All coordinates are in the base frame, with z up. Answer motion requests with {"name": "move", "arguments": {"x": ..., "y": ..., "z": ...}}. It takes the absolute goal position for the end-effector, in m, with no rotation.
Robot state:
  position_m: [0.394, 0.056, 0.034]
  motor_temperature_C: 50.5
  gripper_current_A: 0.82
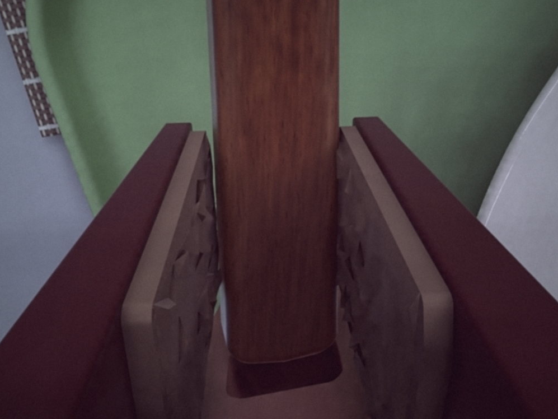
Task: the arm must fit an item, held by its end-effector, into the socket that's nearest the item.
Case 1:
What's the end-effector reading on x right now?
0.394
